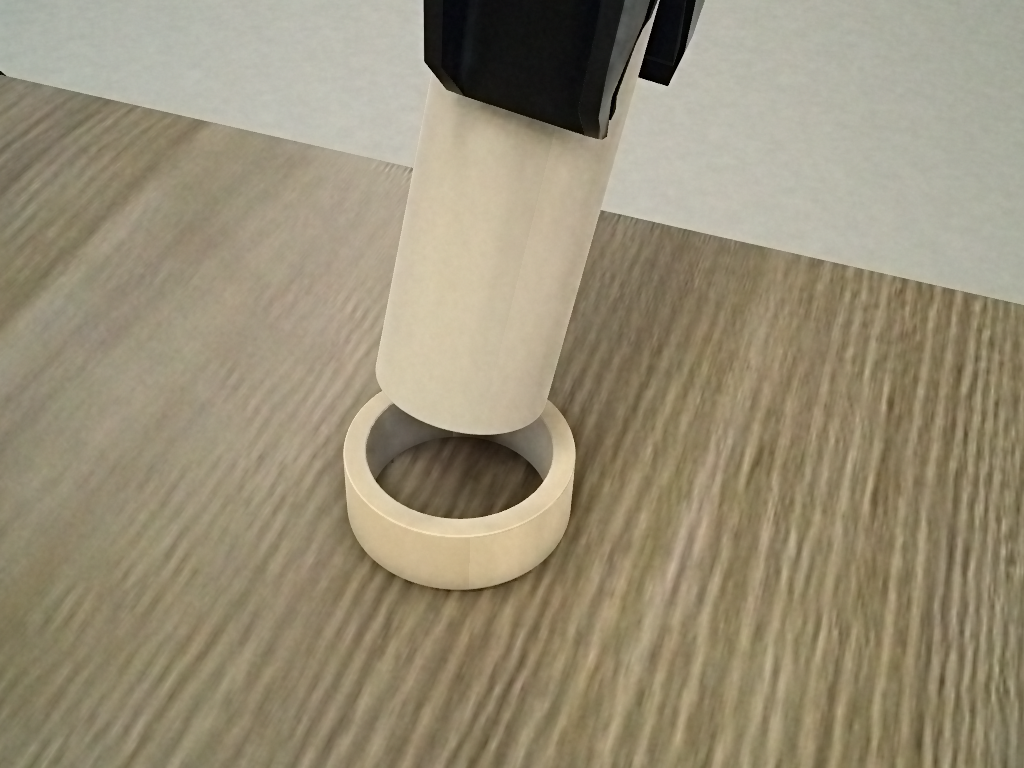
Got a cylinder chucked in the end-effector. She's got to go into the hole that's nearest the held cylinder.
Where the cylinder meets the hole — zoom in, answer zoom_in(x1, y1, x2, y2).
zoom_in(170, 0, 740, 570)
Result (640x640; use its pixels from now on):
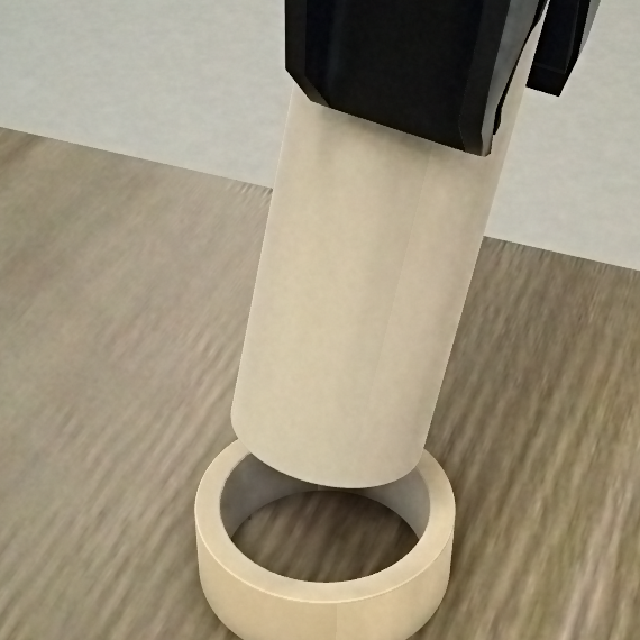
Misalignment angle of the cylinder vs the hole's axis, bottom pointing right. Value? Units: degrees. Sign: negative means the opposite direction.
-11
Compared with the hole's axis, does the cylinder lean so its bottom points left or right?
Left
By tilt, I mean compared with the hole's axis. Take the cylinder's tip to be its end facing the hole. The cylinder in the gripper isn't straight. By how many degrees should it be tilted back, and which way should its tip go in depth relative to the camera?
10°, tip away from the camera
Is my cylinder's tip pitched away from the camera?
No.
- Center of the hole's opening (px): (325,501)
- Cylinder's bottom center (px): (327,430)
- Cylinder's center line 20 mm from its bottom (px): (354,314)
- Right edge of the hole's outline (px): (430,502)
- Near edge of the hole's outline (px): (324,581)
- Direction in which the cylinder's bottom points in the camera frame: [-0.22, 0.82, 0.53]
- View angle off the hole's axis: 44 degrees
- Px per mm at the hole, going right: 6.4
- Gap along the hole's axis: 15.2 mm
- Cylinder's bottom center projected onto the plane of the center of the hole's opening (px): (326,501)
